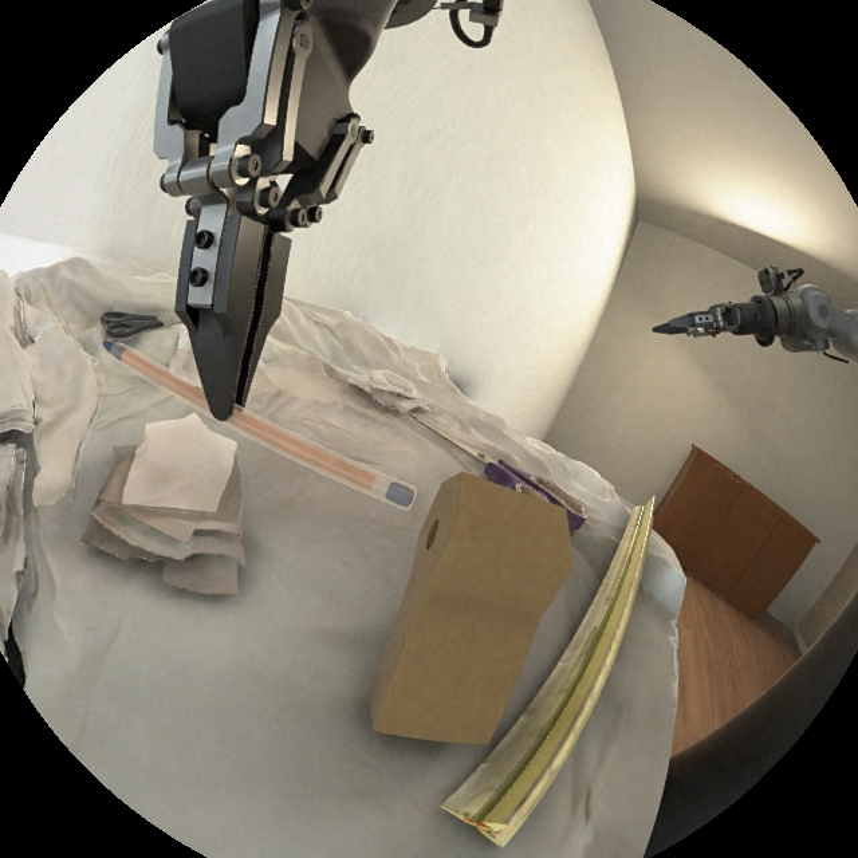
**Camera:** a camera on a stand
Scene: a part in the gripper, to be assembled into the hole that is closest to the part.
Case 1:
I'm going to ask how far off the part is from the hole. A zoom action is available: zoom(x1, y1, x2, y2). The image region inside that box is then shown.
zoom(310, 450, 480, 620)
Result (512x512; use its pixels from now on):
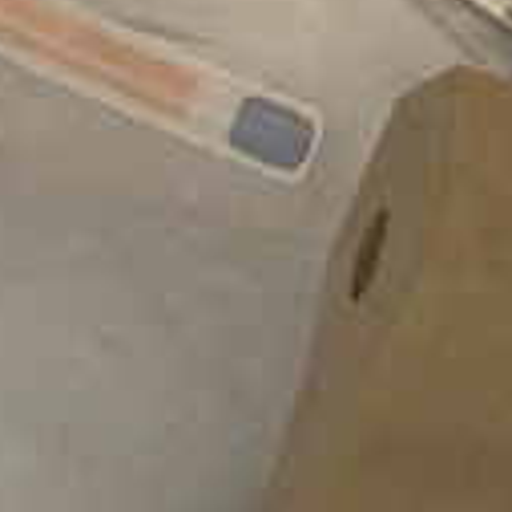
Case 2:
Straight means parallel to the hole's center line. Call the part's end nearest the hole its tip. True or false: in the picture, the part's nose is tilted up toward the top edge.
False
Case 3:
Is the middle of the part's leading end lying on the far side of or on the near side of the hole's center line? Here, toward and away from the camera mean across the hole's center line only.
far side
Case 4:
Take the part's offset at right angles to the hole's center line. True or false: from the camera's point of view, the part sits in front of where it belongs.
False
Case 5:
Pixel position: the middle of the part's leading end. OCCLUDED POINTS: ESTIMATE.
(310, 149)
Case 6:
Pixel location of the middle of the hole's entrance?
(368, 254)
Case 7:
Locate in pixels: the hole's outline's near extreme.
(379, 259)
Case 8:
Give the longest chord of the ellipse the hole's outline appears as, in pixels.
101
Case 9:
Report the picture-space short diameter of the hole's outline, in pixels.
22
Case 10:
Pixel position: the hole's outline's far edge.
(359, 249)
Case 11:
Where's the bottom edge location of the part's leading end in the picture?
(295, 184)
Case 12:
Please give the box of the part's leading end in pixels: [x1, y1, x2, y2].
[295, 114, 325, 184]
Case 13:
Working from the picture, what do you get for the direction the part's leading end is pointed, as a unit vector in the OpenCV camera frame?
[0.91, 0.40, 0.09]
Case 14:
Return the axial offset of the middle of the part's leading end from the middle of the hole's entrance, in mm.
8
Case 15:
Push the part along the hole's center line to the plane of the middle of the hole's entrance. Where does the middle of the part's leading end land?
(384, 175)
